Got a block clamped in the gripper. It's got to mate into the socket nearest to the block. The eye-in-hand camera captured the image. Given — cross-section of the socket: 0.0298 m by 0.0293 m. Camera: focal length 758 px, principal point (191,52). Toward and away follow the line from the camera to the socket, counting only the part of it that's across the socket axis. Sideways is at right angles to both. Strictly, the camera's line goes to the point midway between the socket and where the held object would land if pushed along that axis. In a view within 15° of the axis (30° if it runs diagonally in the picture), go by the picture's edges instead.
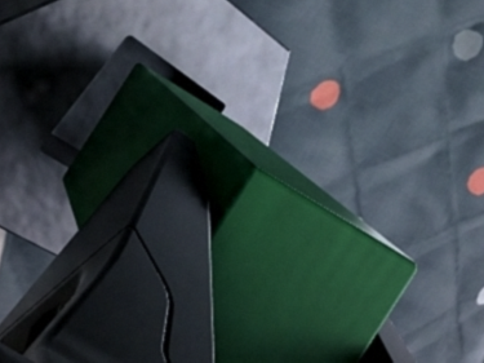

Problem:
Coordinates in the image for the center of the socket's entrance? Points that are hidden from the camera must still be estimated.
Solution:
(136,126)

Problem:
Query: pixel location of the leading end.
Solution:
(154,152)

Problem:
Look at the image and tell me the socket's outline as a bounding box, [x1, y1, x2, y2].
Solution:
[38, 33, 227, 211]

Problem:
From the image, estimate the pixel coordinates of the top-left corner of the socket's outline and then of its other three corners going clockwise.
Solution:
(128,33), (227,105), (143,211), (38,150)

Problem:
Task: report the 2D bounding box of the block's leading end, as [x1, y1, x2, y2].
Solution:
[60, 60, 244, 240]

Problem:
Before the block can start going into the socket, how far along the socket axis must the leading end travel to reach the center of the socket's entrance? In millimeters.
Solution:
6.3 mm

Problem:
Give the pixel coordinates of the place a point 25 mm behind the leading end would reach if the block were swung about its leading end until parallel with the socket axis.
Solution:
(201,214)

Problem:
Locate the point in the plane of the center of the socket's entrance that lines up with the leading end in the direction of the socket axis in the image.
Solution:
(145,139)

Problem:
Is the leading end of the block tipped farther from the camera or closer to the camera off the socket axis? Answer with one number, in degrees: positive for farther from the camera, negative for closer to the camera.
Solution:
12

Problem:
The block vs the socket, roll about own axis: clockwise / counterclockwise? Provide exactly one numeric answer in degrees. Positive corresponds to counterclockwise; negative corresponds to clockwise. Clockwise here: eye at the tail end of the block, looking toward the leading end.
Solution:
4

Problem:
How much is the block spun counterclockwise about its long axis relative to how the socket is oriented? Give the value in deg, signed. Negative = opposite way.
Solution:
4

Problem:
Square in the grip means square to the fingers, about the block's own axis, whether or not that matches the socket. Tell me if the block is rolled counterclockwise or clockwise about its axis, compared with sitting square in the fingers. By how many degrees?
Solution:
6° counterclockwise

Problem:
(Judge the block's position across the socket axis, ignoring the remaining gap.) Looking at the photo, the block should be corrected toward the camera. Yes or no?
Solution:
Yes

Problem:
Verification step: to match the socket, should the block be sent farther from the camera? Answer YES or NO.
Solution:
NO
